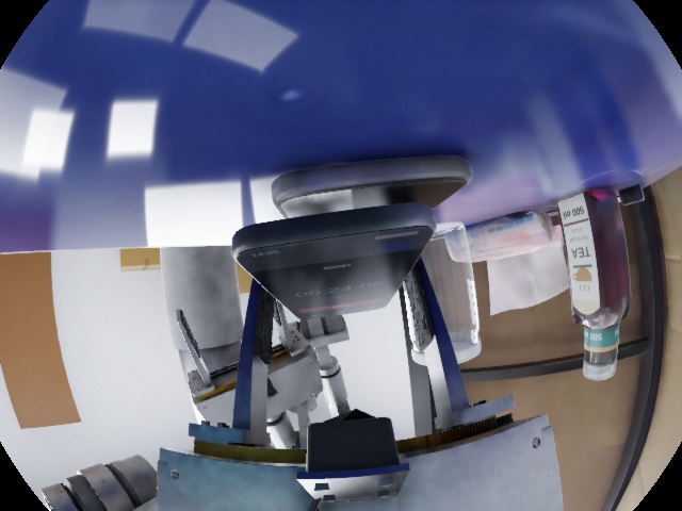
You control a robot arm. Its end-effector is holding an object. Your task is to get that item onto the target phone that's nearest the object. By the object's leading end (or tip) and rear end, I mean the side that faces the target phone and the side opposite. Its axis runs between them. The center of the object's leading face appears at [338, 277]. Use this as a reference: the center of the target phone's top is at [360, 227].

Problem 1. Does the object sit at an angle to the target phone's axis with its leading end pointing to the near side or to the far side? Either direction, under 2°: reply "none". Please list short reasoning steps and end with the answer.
If it were straight, the object would be seen about 90° from end-on
It's seen about 72° from end-on
Its rear end leans 90 - 72 = 18° to the near side, so its leading end points to the far side
Answer: Far side
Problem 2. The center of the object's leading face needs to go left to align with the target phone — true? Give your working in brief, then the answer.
Leading end at [338, 277], target phone at [360, 227]
Gap along the axis ≈ 29.1 mm
Pushed straight on, it lands at [331, 230]
Its miss has a component of 29.8 px left
Scale that way ≈ 1.62 px/mm
Offset = 29.8 / 1.62 = 18.4 mm
Answer: No
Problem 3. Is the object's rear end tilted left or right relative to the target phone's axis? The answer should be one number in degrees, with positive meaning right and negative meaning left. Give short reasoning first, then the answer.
Leading end at [338, 277]
10 mm back along its center line: [340, 293]
If it were straight, that would be at [340, 294]
The difference has a component of 0.2 px right
At about 1.69 px/mm, that's 0.2 / 1.69 = 0.1 mm
Its rear end leans asin(0.1 / 10) = 1° that way, so its leading end points left
Answer: 1
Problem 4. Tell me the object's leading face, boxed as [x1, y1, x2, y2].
[223, 197, 437, 309]
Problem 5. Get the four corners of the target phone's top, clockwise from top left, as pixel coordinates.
[268, 199], [482, 176], [393, 237], [308, 250]
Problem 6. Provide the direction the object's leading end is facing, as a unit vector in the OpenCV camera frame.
[-0.14, -0.91, 0.38]
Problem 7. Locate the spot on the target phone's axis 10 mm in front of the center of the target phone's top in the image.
[363, 243]
